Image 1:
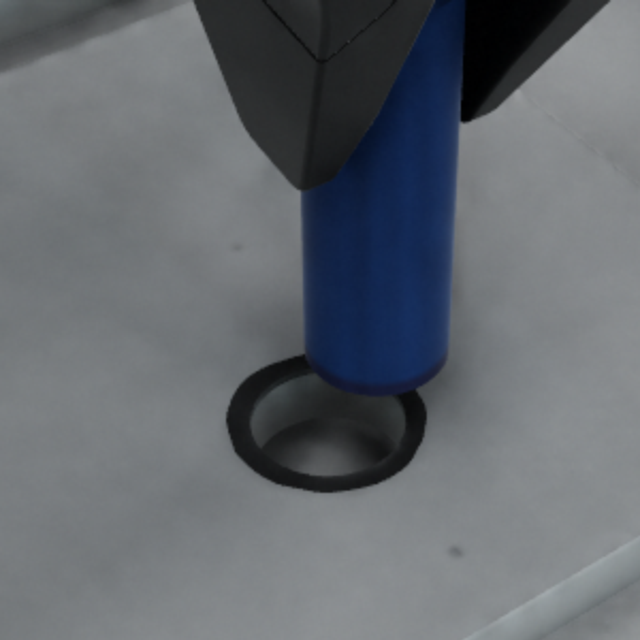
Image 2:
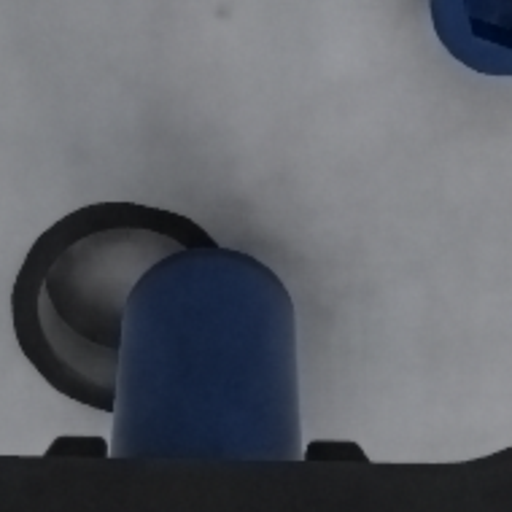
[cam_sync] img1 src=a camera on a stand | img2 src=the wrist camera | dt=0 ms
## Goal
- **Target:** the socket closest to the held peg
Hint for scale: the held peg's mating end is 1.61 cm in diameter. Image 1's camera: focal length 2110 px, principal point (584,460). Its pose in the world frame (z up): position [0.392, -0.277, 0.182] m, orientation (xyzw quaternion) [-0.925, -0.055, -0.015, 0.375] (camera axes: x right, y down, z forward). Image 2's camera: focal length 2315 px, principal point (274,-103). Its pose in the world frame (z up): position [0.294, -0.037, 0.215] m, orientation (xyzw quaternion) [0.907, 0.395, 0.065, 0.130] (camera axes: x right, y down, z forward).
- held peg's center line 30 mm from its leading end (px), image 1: (378,133)
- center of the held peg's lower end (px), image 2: (209,322)
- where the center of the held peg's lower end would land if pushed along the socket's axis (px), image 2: (209,296)
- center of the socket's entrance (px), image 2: (127,310)
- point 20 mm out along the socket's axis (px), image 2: (117,415)
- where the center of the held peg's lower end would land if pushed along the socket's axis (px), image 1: (376,383)
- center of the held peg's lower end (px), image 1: (376,348)

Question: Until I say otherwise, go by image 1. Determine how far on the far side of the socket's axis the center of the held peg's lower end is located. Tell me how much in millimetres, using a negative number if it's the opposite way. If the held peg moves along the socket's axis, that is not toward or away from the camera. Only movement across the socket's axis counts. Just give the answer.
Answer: 6
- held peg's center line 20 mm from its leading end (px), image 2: (206,435)

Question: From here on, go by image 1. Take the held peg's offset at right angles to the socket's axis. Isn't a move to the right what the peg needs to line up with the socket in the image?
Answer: No

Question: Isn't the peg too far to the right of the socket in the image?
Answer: Yes

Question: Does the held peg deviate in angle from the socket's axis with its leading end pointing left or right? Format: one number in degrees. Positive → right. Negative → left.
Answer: -0.4
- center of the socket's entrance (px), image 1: (328,420)

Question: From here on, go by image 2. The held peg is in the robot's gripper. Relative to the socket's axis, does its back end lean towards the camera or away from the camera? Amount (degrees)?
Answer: away, 0.8°
